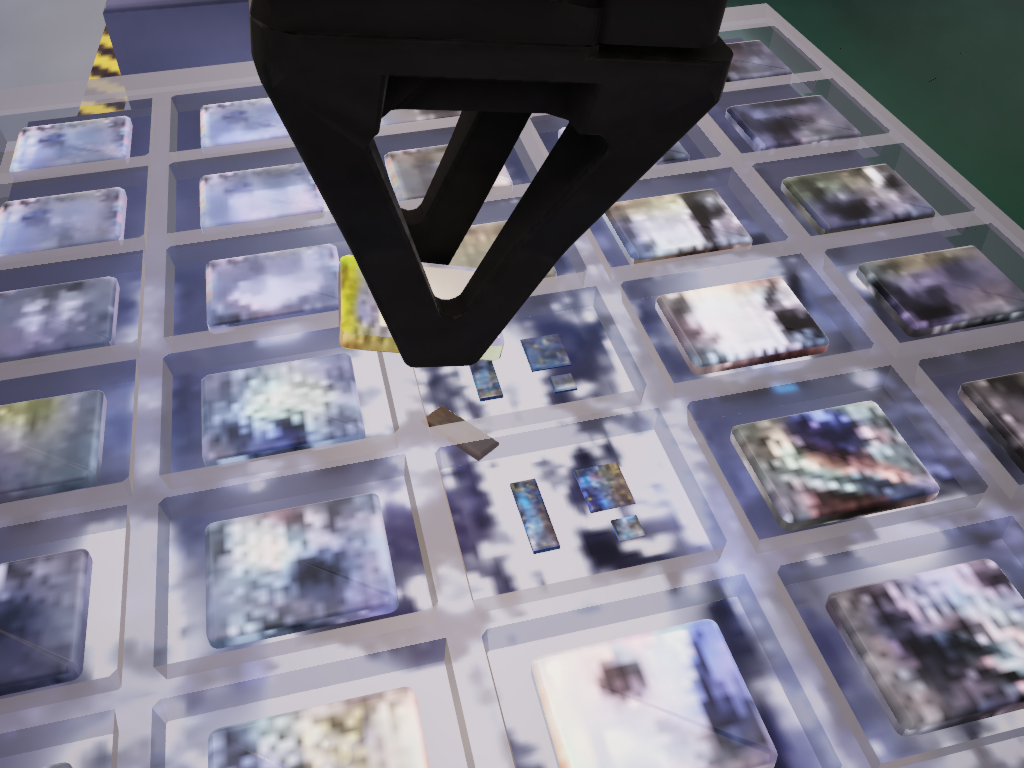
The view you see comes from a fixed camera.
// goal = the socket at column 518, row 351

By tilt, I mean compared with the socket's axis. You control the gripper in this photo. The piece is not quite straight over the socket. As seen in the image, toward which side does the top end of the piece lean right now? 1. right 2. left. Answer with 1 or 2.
1

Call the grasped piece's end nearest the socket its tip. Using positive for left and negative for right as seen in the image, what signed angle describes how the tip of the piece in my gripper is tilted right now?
13°

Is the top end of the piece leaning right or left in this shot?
Right.

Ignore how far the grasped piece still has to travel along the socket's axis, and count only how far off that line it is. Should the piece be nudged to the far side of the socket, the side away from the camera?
Yes

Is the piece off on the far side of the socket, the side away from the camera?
No

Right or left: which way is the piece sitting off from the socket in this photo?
left

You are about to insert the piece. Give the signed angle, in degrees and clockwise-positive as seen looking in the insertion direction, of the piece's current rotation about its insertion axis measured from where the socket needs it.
+6°
